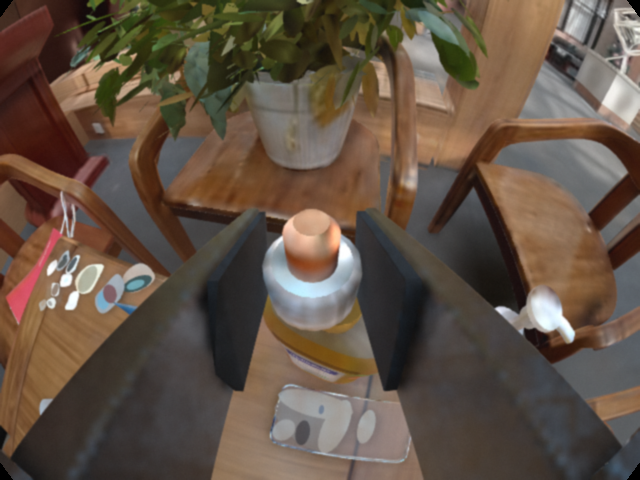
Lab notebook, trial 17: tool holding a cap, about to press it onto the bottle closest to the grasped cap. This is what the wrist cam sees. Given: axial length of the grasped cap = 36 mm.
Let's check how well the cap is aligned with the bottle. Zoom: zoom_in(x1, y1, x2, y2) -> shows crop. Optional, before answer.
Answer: zoom_in(230, 190, 450, 410)
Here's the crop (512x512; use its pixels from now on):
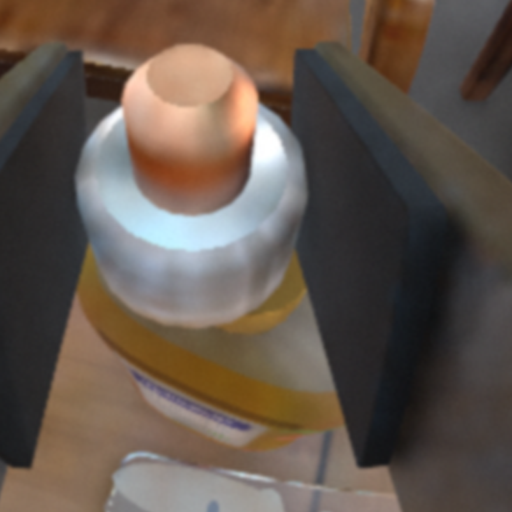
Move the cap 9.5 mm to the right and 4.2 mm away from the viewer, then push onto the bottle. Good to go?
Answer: Not yet. Swing the cap's rear end 7 degrees toward the viewer, pivoting on its leading end. Then make that move, and slide it straight on.
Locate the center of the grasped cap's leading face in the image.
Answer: (193, 234)
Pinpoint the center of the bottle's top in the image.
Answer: (250, 247)
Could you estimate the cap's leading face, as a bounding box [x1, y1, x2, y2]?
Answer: [94, 153, 292, 328]
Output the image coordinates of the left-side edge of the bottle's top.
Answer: (179, 240)
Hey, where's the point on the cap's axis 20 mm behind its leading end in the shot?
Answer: (191, 160)
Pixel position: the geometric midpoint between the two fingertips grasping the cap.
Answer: (191, 138)
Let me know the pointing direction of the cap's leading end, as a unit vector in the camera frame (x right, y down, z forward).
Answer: [-0.01, 0.63, 0.78]
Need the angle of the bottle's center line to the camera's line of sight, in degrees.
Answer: 21
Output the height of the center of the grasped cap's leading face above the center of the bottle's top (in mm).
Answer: 14.5
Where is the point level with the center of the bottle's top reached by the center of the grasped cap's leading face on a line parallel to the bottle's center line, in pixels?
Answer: (194, 264)
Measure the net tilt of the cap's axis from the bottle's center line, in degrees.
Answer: 7
